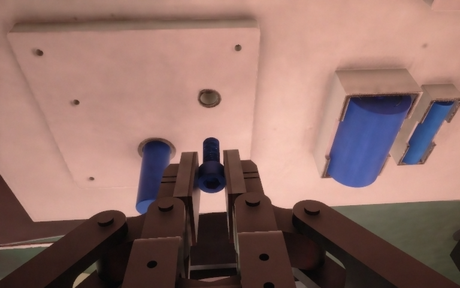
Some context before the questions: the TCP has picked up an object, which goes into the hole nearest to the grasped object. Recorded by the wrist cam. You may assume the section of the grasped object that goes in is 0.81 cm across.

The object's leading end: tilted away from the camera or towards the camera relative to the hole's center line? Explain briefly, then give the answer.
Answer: Leading end at (211, 143)
20 mm back along its center line: (211, 170)
If it were straight, that would be at (212, 174)
The difference has a component of 3.3 px towards the camera
At about 1.42 px/mm, that's 3.3 / 1.42 = 2.3 mm
Its rear end leans asin(2.3 / 20) = 7° that way, so its leading end points away from the camera
Final answer: away

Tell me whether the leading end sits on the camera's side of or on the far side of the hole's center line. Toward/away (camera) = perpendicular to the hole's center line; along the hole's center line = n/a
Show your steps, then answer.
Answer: Leading end at (211, 143), hole at (208, 98)
Gap along the axis ≈ 23.3 mm
Pushed straight in, it lands at (209, 112)
Its miss has a component of 13.9 px away from the camera
Scale that way ≈ 1.46 px/mm
Offset = 13.9 / 1.46 = 9.5 mm
Final answer: far side

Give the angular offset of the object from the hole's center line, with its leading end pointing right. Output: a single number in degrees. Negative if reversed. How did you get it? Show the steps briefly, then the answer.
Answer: Leading end at (211, 143)
20 mm back along its center line: (211, 170)
If it were straight, that would be at (212, 174)
The difference has a component of 0.9 px left
At about 2.21 px/mm, that's 0.9 / 2.21 = 0.4 mm
Its rear end leans asin(0.4 / 20) = 1° that way, so its leading end points right
Final answer: 1

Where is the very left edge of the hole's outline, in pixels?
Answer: (200, 98)

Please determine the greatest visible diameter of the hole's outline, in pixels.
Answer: 17

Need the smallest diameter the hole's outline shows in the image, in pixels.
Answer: 13

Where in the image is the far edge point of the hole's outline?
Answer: (209, 105)

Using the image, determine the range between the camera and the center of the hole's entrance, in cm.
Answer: 18.7 cm

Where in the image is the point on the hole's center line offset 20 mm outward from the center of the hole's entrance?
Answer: (210, 124)

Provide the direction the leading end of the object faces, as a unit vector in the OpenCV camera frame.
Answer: [-0.05, -0.63, 0.78]
